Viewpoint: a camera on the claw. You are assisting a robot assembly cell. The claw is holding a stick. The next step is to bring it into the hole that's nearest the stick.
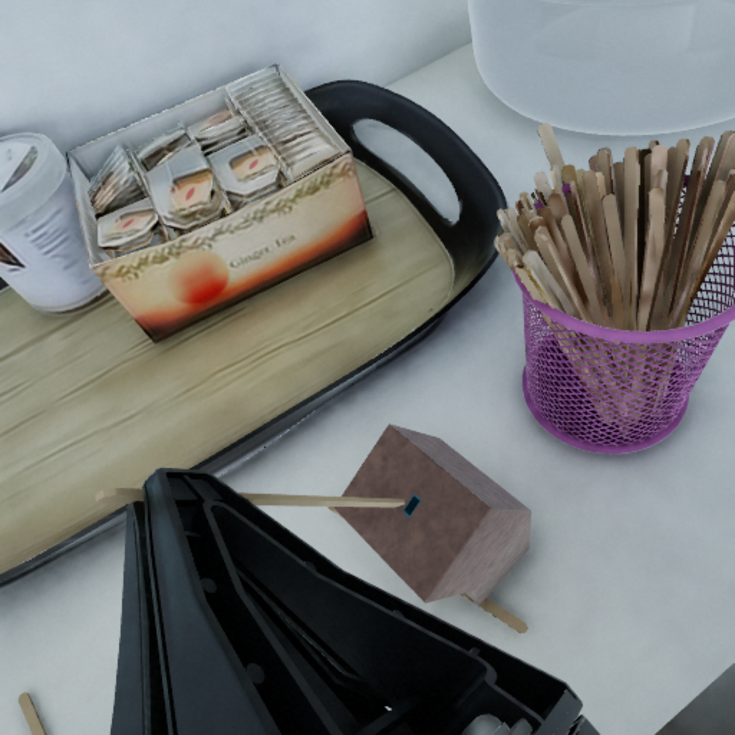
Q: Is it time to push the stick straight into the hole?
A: Not yet. Turn the stick 34° counterclockwise, as seen from its rear end. Then push it straight in.

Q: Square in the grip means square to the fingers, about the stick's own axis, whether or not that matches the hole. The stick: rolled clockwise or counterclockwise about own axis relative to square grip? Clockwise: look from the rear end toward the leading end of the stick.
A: Clockwise

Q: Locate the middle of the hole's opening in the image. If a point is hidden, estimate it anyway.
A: (411,505)

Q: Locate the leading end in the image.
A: (400,503)

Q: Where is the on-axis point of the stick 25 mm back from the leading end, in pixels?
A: (360,502)

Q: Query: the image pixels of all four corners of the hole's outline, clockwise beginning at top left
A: (413,495), (419,500), (409,515), (403,510)

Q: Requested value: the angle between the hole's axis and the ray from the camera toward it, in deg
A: 28

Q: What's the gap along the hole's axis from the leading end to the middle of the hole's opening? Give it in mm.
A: 9 mm

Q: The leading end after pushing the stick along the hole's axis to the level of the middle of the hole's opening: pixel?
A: (412,504)

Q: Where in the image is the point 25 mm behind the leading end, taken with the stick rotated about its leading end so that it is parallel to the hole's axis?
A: (360,501)
